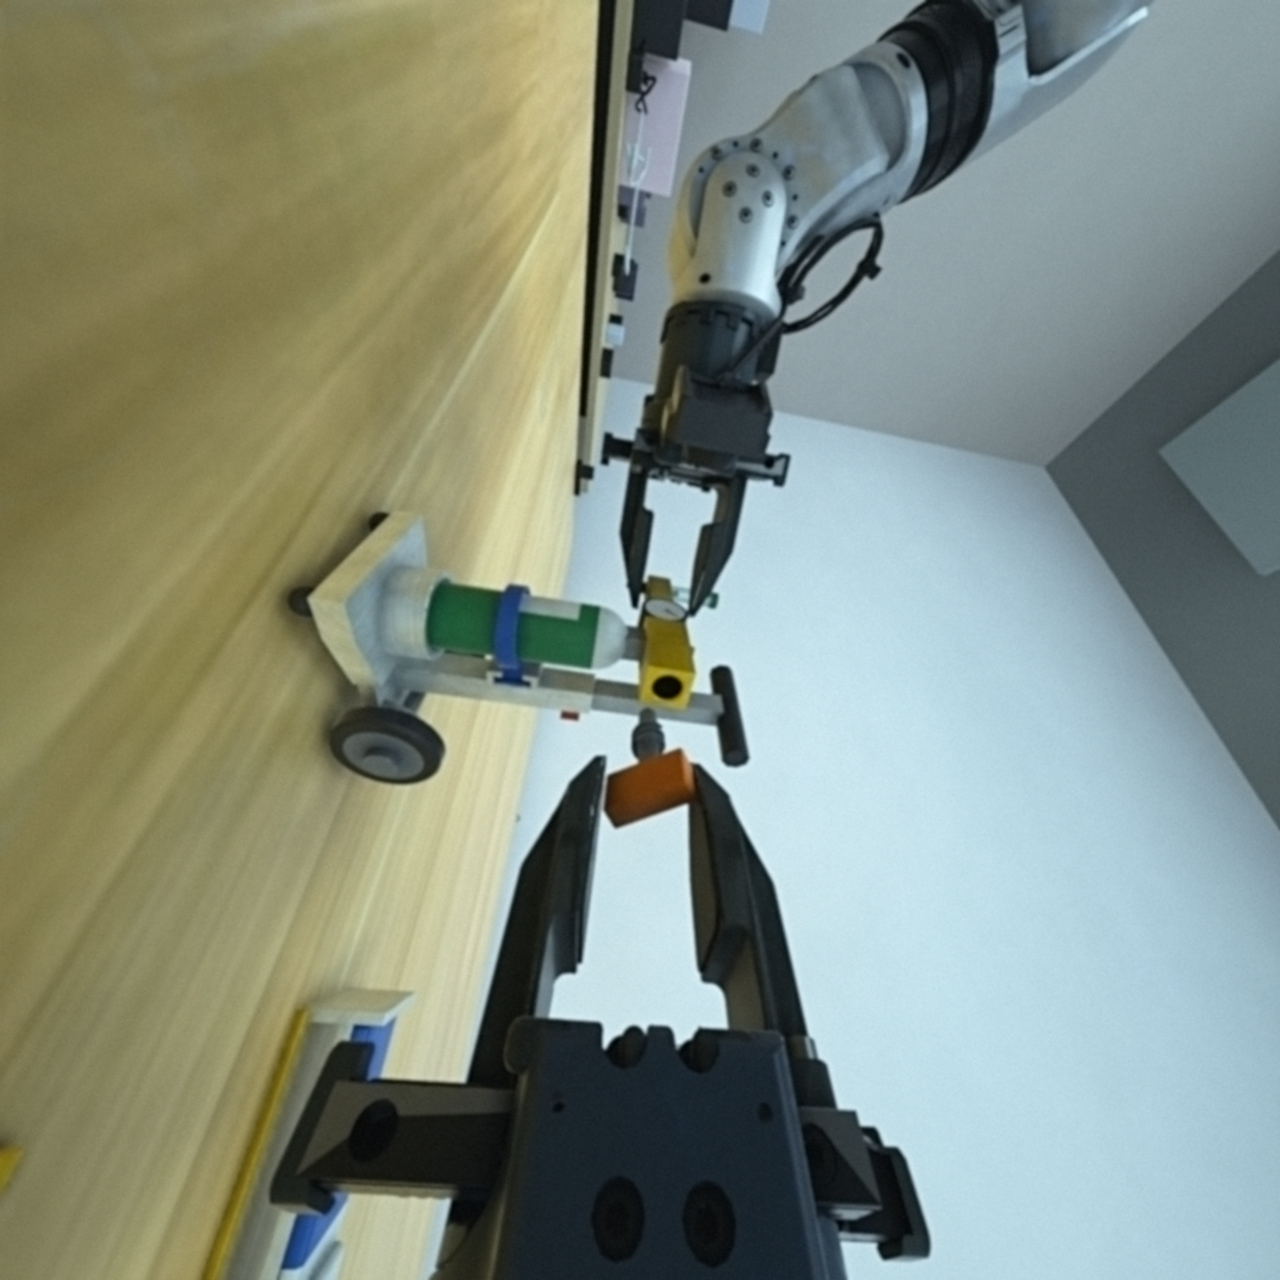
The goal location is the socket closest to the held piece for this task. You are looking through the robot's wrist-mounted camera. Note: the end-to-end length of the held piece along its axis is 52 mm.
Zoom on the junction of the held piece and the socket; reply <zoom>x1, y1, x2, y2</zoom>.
<zoom>560, 640, 710, 790</zoom>
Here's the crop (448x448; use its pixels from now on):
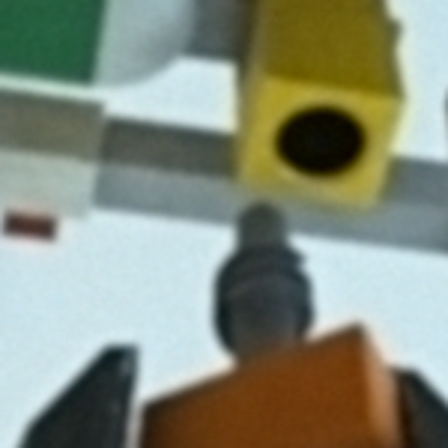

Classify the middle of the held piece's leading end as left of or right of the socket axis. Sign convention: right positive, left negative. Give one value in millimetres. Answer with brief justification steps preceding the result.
Leading end at (261, 208), socket at (320, 144)
Gap along the axis ≈ 13.5 mm
Pushed straight in, it lands at (260, 145)
Its miss has a component of 60.7 px left
Scale that way ≈ 7.26 px/mm
Offset = 60.7 / 7.26 = 8.4 mm
Final answer: -8.4

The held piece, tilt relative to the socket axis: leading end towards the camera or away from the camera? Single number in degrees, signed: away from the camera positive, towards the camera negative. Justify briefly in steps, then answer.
If it were straight, the held piece would be seen about 40° from end-on
It's seen about 31° from end-on
Its back end leans 40 - 31 = 9° towards the camera, so its leading end points away from the camera
Final answer: 9
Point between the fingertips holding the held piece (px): (260, 368)
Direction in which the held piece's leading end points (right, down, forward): [0.01, -0.38, 0.93]
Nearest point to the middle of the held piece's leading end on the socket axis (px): (326, 208)
